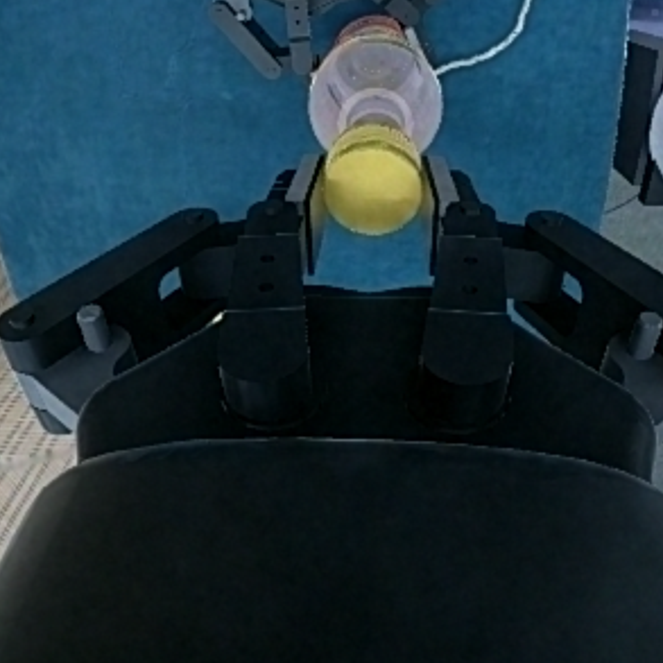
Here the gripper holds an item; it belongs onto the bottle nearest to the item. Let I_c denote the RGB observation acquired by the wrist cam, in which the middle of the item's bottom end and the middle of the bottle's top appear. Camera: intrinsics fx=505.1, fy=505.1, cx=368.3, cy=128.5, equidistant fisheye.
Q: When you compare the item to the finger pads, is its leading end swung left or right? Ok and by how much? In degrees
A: 0°
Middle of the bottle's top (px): (375, 139)
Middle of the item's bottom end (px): (373, 166)
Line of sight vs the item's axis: 21°
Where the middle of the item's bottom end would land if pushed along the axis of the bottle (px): (374, 133)
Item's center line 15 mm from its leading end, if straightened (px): (373, 184)
